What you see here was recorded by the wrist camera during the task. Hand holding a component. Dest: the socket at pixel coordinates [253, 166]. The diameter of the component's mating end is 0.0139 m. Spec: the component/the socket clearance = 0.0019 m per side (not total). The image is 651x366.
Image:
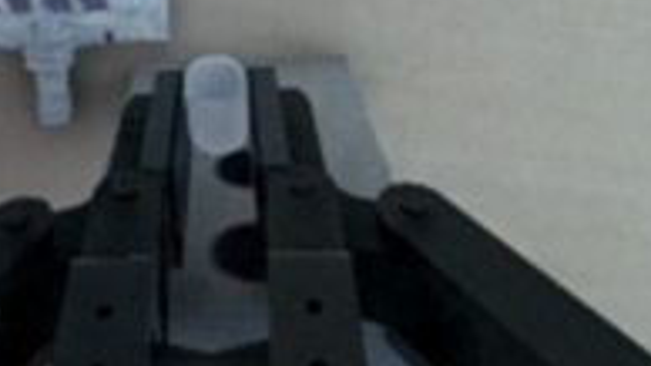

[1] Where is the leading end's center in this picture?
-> (219, 132)

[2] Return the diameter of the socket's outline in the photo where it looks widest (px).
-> 72

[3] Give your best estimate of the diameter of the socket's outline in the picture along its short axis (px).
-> 38

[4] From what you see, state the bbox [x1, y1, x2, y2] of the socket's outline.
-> [217, 148, 289, 187]

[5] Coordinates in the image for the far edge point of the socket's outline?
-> (251, 148)

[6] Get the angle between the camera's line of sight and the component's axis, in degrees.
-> 40

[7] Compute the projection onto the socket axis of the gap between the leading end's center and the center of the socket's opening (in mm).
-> 13.6

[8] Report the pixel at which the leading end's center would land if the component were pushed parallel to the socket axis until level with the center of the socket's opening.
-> (223, 188)

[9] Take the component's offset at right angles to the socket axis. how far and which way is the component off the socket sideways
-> 7.6 mm left

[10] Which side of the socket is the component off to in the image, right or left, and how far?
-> Left, 7.6 mm

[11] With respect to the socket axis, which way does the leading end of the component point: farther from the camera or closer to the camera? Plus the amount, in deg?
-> 24 degrees farther

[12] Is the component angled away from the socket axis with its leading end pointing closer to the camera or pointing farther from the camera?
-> Farther

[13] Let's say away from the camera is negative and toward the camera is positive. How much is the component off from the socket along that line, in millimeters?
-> +8.9 mm

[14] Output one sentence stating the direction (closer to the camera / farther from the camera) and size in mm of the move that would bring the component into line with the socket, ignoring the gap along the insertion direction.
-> Move it 8.9 mm farther from the camera.
